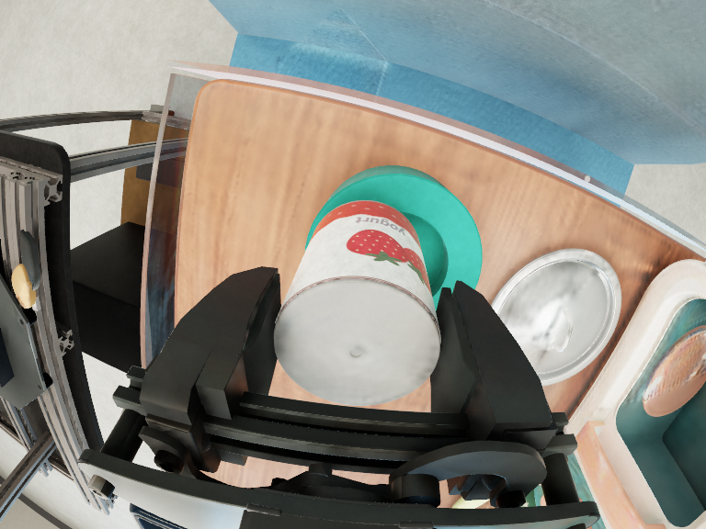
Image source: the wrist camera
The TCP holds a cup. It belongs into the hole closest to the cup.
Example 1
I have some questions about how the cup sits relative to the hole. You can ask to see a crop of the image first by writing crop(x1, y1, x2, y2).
crop(190, 90, 500, 400)
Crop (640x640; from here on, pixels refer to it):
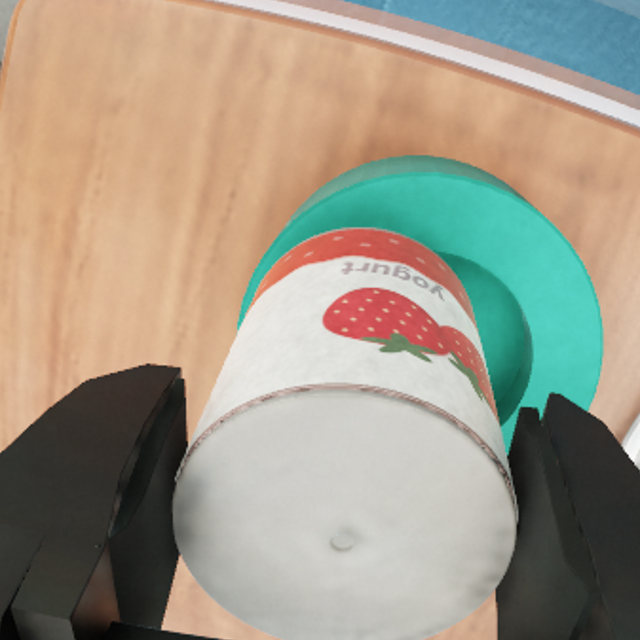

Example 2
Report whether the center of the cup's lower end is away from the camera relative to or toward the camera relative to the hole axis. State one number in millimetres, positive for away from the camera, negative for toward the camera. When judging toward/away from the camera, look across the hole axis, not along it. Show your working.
Leading end at (362, 332), hole at (421, 360)
Gap along the axis ≈ 5.7 mm
Pushed straight in, it lands at (363, 322)
Its miss has a component of 38.1 px toward the camera
Scale that way ≈ 4.6 px/mm
Offset = 38.1 / 4.6 = 8.3 mm
Final answer: -8.3

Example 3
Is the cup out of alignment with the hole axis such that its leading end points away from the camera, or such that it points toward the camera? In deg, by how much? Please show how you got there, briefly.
Leading end at (362, 332)
50 mm back along its center line: (346, 493)
If it were straight, that would be at (347, 457)
The difference has a component of 37.4 px away from the camera
At about 6.37 px/mm, that's 37.4 / 6.37 = 5.9 mm
Its back end leans asin(5.9 / 50) = 7° that way, so its leading end points toward the camera
Final answer: toward, 7 degrees
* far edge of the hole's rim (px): (419, 459)
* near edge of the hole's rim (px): (422, 250)
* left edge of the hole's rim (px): (308, 360)
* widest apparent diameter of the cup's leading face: 221 px
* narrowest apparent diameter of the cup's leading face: 197 px
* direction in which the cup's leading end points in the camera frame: [0.07, -0.47, 0.88]
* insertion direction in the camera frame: [0.07, -0.37, 0.93]
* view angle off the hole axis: 22 degrees
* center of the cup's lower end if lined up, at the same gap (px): (422, 371)
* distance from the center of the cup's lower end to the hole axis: 14.5 mm
